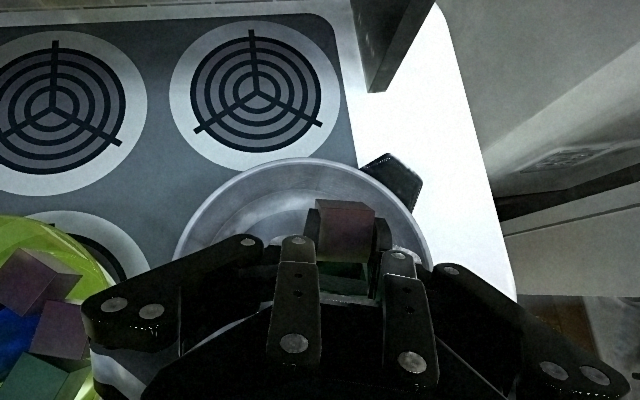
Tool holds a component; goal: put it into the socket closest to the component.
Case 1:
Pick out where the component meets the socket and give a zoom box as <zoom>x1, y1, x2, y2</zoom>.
<zoom>280, 180, 420, 320</zoom>
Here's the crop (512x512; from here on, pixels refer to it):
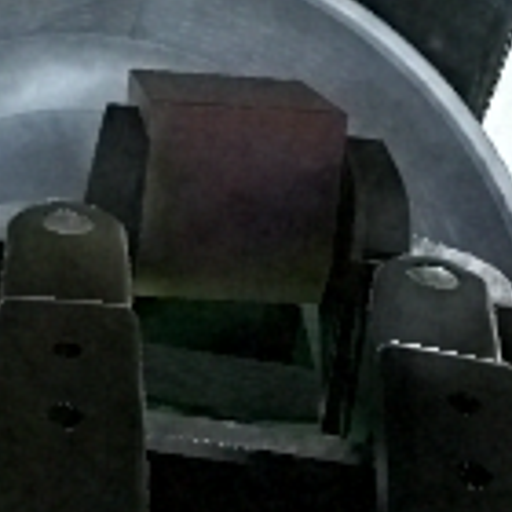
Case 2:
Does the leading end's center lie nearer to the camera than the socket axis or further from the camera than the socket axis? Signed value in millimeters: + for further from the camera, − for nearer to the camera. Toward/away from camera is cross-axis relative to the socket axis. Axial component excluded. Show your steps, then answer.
Leading end at (214, 270), socket at (215, 321)
Gap along the axis ≈ 7.7 mm
Pushed straight in, it lands at (205, 324)
Its miss has a component of 4.9 px nearer to the camera
Scale that way ≈ 2.34 px/mm
Offset = 4.9 / 2.34 = 2.1 mm
Answer: -2.1
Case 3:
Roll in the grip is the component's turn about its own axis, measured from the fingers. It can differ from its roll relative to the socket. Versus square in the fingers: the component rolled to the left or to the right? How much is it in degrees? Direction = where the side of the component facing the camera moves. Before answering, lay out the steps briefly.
Across its leading end, its midline runs from (122, 266) to (304, 275)
Square in the fingers, that would run from (122, 261) to (306, 280)
So it's rolled about 10° to the right
Answer: Right, 10°
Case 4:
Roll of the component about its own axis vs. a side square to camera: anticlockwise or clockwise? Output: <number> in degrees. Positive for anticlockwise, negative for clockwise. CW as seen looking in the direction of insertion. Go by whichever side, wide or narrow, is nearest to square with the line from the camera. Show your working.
Across its leading end, its midline runs from (122, 266) to (304, 275)
Square to the camera, that would run from (122, 260) to (306, 281)
So it's rolled about 12° anticlockwise
Answer: 12
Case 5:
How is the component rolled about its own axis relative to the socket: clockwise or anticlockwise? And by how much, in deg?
Anticlockwise, 10°
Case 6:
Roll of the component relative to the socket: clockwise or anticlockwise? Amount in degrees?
Anticlockwise, 10°
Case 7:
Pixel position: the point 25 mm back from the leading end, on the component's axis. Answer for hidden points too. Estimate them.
(232, 90)
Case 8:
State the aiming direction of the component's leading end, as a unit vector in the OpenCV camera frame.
[-0.09, 0.98, 0.15]
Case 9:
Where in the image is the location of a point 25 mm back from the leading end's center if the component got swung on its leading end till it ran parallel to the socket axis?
(241, 91)
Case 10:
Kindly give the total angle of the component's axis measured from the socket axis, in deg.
3°
